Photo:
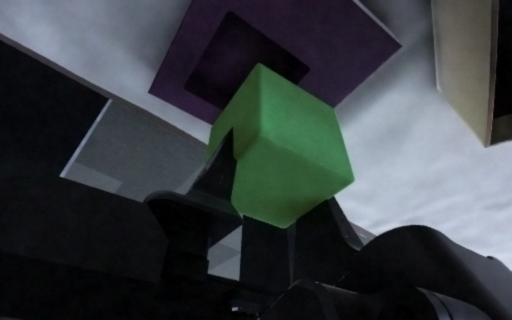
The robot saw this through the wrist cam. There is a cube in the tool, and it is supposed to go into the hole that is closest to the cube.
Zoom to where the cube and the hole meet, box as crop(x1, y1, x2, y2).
crop(140, 0, 410, 270)
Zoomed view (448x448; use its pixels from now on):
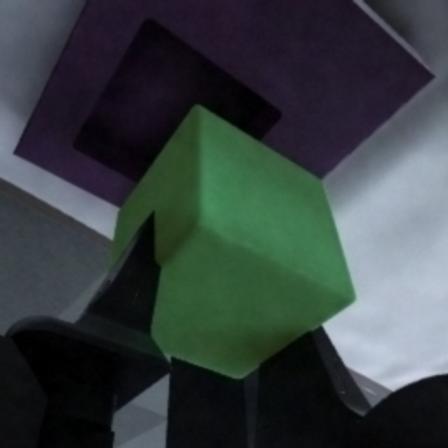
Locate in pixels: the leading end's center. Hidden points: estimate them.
[217, 196]
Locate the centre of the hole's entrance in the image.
[174, 130]
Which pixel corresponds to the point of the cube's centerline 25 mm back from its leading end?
[218, 240]
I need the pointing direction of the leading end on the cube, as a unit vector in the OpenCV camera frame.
[0.01, -0.74, 0.67]
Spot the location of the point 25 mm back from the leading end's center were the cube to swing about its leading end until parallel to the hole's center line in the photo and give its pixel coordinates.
[218, 239]
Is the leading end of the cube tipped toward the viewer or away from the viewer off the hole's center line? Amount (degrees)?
1° toward
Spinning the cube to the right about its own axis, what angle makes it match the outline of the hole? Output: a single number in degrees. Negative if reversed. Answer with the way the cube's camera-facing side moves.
2
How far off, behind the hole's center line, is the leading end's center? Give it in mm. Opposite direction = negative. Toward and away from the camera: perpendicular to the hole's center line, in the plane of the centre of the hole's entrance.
19.3
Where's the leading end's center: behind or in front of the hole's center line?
behind
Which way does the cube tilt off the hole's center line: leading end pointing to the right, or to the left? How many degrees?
0°
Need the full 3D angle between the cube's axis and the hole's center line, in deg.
1
